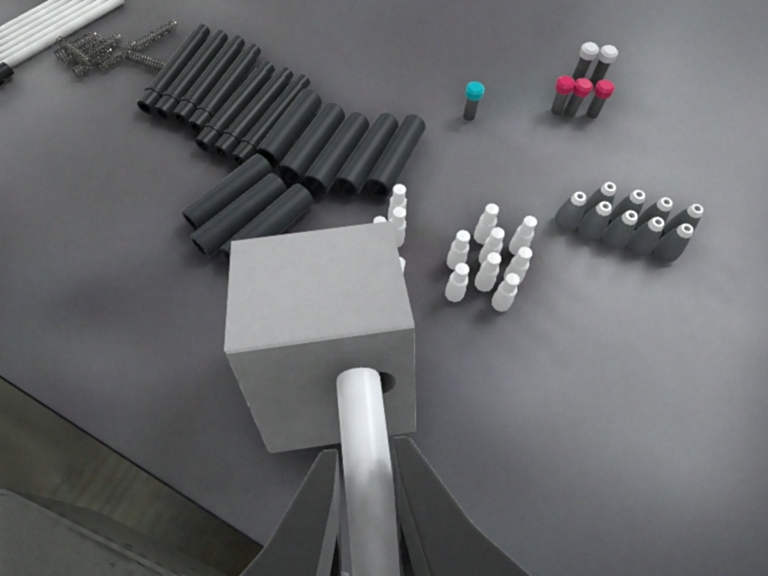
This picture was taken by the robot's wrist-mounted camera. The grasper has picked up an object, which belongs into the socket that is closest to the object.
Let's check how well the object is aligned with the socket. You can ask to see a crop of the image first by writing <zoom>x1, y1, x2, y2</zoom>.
<zoom>240, 280, 490, 530</zoom>
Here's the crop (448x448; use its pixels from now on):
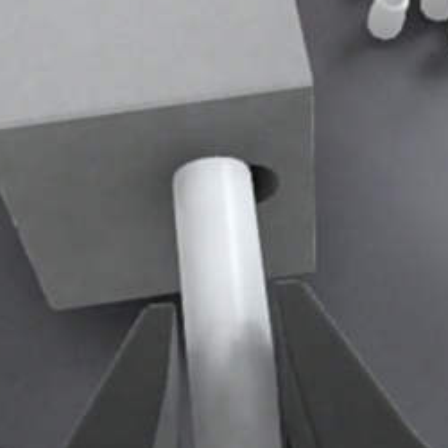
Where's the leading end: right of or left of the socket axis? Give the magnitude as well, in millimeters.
left, 3.5 mm
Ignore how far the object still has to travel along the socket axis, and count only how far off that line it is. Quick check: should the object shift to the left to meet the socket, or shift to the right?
It should shift to the right.
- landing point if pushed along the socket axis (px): (208, 154)
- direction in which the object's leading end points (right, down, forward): [-0.12, -0.83, 0.54]
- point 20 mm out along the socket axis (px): (262, 330)
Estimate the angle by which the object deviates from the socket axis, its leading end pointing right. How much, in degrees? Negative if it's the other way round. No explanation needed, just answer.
1
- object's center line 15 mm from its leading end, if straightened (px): (225, 284)
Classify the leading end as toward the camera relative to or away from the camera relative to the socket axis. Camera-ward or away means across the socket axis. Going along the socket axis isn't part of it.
toward
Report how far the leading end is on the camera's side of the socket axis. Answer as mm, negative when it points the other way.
8.4
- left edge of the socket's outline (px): (202, 192)
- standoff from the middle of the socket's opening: 2.9 mm
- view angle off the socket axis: 57 degrees
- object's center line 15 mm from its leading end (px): (223, 293)
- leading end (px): (211, 173)
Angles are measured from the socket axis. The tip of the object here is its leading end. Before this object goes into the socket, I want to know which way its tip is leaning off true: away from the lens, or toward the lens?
Toward the lens
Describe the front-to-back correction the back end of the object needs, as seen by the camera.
Leaning toward the camera
